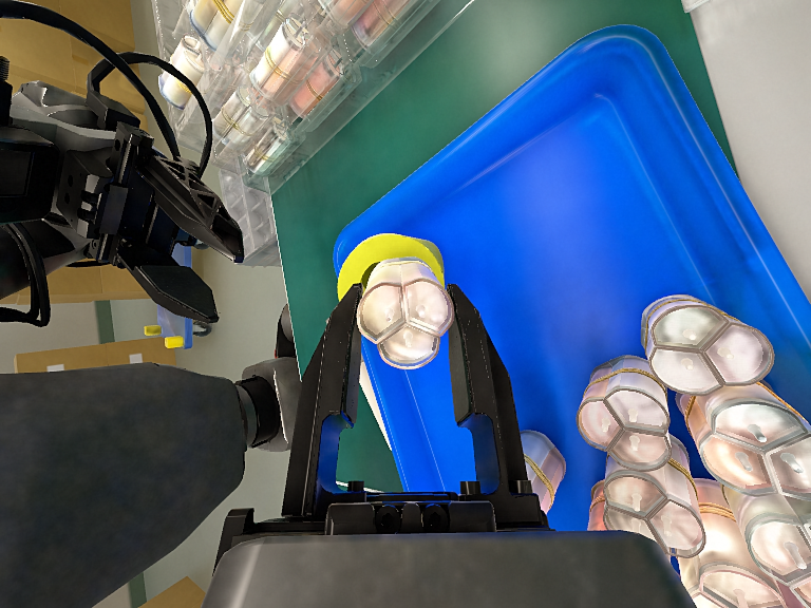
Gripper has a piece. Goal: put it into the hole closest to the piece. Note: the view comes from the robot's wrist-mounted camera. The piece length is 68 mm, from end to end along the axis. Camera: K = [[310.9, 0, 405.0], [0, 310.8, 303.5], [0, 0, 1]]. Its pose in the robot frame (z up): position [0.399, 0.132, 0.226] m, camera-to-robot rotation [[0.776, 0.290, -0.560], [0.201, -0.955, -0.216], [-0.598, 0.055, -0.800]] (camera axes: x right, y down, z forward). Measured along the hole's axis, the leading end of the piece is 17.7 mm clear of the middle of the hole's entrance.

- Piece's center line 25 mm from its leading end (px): (403, 299)

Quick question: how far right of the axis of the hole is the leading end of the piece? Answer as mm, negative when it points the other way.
+5

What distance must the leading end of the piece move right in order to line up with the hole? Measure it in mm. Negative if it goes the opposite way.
-5

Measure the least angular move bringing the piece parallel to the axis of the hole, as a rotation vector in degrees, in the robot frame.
[0, 4, 0]

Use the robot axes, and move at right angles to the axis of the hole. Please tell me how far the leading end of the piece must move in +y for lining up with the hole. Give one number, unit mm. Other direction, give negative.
-5
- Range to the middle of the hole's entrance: 19.0 cm

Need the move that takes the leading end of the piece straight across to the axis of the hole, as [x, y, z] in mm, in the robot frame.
[-3.0, -4.6, 2.8]

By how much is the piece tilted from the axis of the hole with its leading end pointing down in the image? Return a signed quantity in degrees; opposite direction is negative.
+0.6

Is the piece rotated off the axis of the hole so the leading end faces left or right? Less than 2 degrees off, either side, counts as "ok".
Right

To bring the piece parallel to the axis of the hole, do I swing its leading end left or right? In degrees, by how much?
3.9 degrees left
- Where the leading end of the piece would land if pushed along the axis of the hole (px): (400, 283)
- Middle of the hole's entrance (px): (392, 289)

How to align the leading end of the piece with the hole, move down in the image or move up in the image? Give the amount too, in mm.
4 mm down
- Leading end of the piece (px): (402, 289)
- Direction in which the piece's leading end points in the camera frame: [-0.03, -0.23, 0.97]
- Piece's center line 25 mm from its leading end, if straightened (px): (407, 299)
